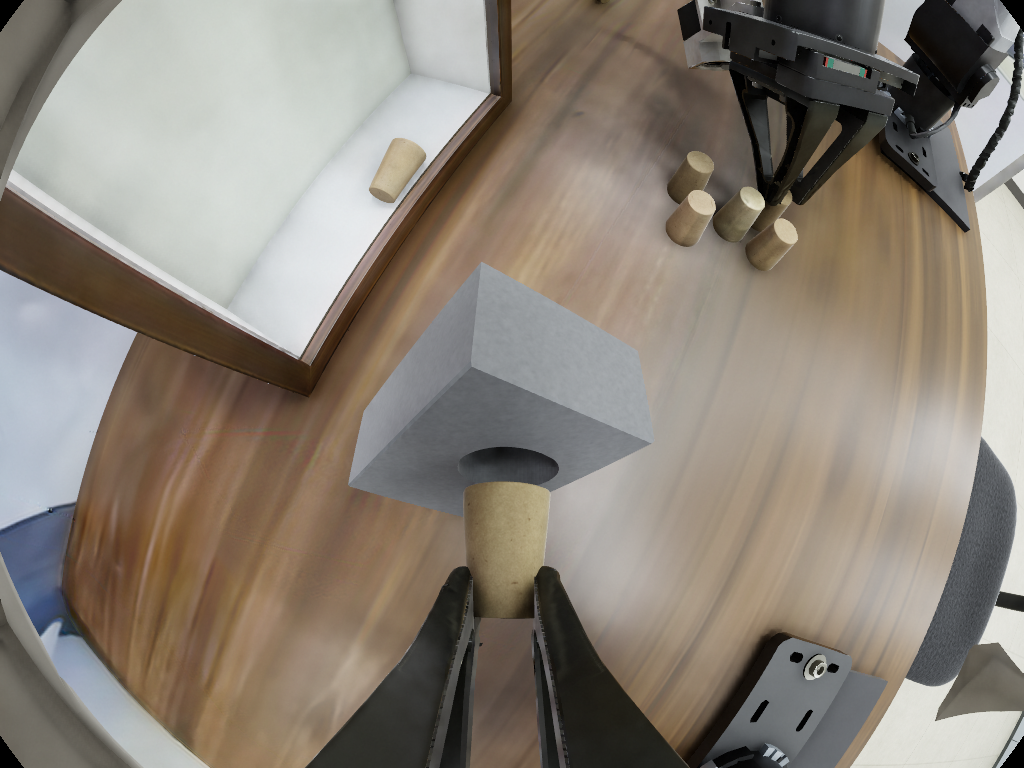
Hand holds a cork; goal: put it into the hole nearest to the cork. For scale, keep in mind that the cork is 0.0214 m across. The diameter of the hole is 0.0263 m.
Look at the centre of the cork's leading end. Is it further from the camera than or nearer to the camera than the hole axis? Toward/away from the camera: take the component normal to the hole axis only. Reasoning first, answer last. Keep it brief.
Leading end at (506,493), hole at (507,469)
Gap along the axis ≈ 7.7 mm
Pushed straight in, it lands at (507,464)
Its miss has a component of 4.9 px nearer to the camera
Scale that way ≈ 1.6 px/mm
Offset = 4.9 / 1.6 = 3.1 mm
So: nearer

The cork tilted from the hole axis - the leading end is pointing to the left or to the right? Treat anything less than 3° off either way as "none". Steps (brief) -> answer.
Leading end at (506,493)
30 mm back along its center line: (503,615)
If it were straight, that would be at (503,615)
The difference has a component of 0.3 px to the right
At about 4.46 px/mm, that's 0.3 / 4.46 = 0.1 mm
Its rear end leans asin(0.1 / 30) = 0° that way
So: none

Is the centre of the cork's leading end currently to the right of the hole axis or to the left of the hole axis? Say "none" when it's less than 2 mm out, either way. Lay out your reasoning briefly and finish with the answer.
Leading end at (506,493), hole at (507,469)
Gap along the axis ≈ 7.7 mm
Pushed straight in, it lands at (507,464)
Its miss has a component of 0.7 px to the left
Scale that way ≈ 3.9 px/mm
Offset = 0.7 / 3.9 = 0.2 mm
So: none

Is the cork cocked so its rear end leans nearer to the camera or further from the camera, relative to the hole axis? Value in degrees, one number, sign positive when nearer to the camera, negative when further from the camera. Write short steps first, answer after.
If it were straight, the cork would be seen about 69° from end-on
It's seen about 75° from end-on
Its rear end leans 75 - 69 = 6° further from the camera, so its leading end points nearer to the camera
So: -6
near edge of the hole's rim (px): (508,446)
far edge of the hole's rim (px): (507,488)
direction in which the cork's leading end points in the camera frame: [0.02, -0.87, 0.49]
